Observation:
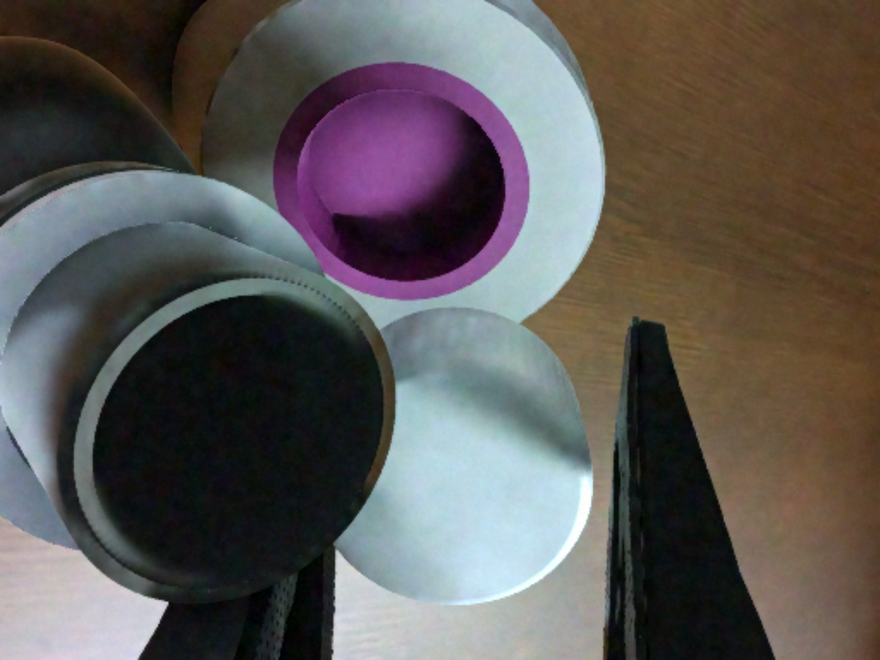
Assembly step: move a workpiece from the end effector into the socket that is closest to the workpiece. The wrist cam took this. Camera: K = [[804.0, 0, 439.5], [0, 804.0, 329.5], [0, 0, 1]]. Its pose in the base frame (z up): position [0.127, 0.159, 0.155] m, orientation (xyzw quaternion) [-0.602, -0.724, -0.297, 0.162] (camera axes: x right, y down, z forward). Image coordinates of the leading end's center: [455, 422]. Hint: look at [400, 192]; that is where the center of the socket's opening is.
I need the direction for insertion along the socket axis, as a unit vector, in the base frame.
[-0.46, 0.50, -0.74]
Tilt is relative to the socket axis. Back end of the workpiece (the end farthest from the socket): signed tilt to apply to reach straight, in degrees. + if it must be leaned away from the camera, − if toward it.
14.0°
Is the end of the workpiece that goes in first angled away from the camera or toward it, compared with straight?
away
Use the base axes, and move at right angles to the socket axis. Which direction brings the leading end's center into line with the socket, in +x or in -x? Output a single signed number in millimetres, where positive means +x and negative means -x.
-10.2
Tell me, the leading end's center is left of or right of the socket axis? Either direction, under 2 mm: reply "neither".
Right
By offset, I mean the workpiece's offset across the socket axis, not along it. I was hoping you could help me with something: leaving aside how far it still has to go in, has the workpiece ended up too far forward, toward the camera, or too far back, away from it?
back
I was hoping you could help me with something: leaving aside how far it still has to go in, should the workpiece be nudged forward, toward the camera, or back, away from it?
forward
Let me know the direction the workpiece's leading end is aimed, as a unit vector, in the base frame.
[-0.24, 0.58, -0.78]
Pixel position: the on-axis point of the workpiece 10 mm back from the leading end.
[452, 463]
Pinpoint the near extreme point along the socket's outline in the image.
[410, 89]
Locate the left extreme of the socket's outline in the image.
[296, 178]
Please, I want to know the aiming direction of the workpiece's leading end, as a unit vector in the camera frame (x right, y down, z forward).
[0.04, -0.35, 0.93]
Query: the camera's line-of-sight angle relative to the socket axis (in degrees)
25.6
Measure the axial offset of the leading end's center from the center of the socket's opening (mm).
35.1
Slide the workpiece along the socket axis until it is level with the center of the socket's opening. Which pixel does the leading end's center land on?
[463, 274]
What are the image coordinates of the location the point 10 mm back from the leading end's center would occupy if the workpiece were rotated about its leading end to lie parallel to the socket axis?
[451, 481]
